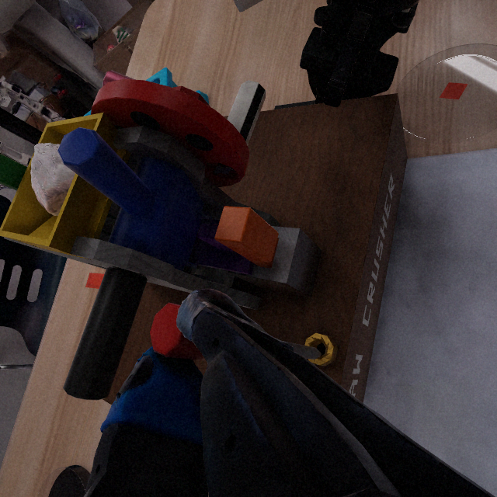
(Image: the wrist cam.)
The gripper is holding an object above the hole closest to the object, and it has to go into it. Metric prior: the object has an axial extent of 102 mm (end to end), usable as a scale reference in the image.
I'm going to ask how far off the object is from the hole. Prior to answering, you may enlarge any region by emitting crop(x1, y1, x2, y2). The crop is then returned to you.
crop(260, 310, 360, 410)
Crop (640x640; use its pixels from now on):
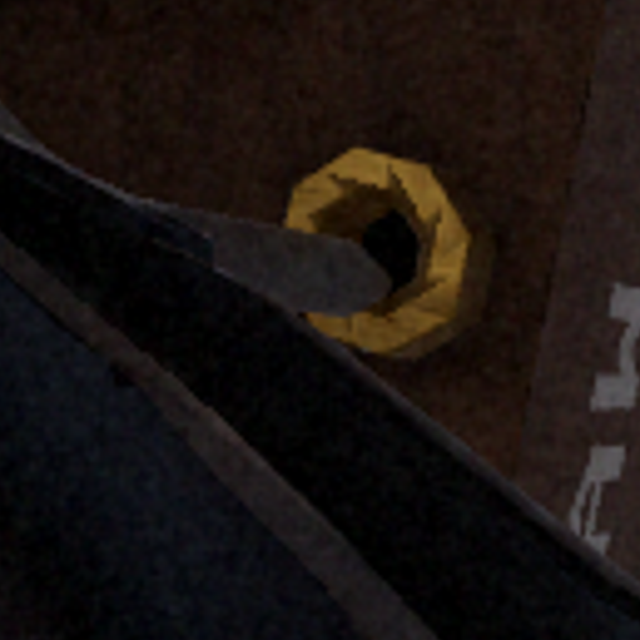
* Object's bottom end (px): (380, 284)
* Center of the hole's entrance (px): (371, 249)
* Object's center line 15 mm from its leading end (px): (292, 269)
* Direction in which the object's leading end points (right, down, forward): [0.61, 0.31, 0.73]
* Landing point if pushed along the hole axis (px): (389, 285)

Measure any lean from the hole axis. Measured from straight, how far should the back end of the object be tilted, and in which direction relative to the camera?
8.8°, toward the camera

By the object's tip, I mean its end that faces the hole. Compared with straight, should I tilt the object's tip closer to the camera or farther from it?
Farther from the camera.

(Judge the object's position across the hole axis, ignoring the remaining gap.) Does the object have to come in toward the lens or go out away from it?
out

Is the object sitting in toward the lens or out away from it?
in
